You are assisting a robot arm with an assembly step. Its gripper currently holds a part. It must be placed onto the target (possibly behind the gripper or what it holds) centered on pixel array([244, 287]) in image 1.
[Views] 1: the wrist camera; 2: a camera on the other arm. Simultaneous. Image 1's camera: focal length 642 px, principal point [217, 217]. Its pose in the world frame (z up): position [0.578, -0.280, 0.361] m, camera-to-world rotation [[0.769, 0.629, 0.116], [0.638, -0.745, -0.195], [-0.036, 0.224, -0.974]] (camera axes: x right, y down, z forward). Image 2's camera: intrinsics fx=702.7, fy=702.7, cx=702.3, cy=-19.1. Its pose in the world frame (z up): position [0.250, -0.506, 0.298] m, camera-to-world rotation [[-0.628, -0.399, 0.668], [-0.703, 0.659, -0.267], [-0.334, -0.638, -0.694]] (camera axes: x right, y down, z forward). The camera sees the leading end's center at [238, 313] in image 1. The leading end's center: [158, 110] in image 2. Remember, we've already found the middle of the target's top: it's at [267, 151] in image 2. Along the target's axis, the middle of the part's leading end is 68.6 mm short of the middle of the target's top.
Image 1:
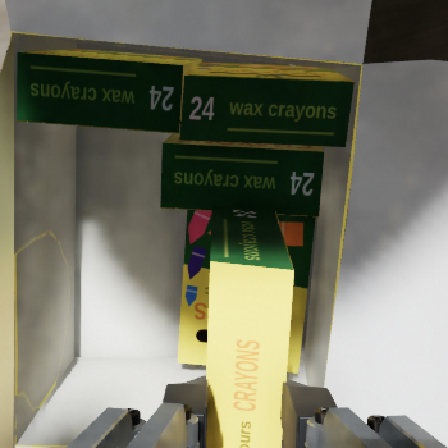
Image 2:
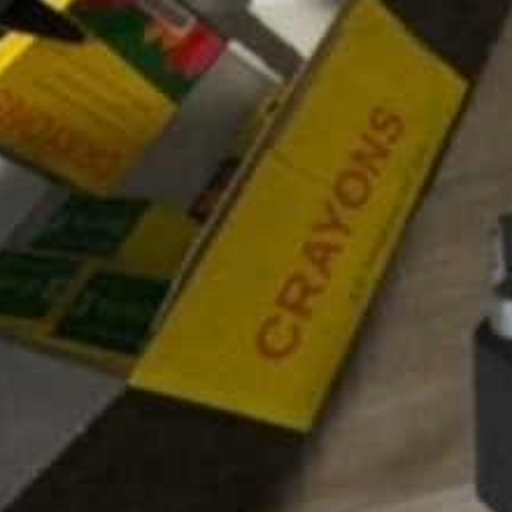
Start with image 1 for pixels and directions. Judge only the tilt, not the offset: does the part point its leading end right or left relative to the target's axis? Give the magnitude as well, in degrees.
right, 1°
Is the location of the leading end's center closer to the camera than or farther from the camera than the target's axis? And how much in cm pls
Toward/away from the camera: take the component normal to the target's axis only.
closer, 1.21 cm
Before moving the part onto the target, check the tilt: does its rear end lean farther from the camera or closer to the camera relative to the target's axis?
farther
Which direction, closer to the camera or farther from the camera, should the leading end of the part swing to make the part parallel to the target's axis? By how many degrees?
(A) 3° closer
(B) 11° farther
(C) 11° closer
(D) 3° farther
D
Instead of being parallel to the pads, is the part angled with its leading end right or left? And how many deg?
right, 2°
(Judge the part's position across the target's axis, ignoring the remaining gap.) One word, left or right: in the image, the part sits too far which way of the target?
left
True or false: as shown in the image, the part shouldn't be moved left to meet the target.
True
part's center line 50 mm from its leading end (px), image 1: [236, 371]
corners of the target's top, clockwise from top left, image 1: [187, 197], [317, 208], [297, 373], [175, 362]
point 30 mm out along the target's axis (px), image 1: [244, 307]
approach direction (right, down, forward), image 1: [0.04, -0.22, 0.97]
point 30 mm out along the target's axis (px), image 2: [227, 126]
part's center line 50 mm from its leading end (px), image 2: [70, 51]
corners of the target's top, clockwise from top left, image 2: [274, 83], [349, 84], [258, 235], [179, 224]
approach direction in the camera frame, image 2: [0.33, 0.64, 0.69]
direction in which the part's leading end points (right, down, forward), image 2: [0.31, 0.68, 0.66]
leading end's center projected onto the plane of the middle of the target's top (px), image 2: [260, 170]
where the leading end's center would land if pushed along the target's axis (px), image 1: [239, 266]
